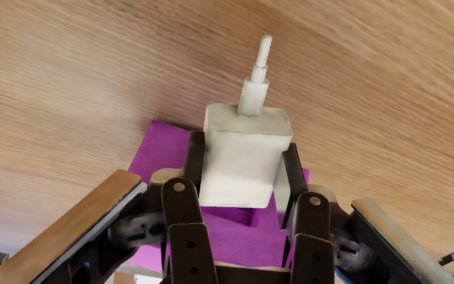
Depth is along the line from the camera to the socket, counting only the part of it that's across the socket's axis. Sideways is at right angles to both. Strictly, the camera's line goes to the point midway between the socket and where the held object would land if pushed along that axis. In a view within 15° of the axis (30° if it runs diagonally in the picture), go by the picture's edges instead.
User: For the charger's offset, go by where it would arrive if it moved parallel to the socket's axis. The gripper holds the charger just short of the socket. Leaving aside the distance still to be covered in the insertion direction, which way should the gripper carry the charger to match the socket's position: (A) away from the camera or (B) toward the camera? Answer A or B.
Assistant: A
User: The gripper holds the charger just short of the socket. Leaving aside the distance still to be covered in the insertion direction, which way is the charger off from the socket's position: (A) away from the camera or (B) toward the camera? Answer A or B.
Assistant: B
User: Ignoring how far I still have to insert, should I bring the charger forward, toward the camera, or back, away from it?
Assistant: I should bring it back.
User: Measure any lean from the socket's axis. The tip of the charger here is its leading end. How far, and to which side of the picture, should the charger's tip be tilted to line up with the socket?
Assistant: 7° to the left
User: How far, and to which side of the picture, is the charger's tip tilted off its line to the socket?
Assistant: 7° to the right
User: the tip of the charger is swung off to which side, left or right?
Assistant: right
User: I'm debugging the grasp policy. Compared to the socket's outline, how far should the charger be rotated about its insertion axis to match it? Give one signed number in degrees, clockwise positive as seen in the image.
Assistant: 16°
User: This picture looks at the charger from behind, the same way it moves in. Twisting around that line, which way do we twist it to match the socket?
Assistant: Clockwise.
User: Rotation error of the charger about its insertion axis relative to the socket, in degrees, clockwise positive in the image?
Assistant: -16
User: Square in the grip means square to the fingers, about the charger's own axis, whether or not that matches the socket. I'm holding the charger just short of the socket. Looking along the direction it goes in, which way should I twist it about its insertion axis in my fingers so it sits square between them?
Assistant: Clockwise
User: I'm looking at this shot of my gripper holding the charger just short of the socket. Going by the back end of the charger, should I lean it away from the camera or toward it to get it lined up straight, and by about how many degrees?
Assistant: Toward the camera, 8°
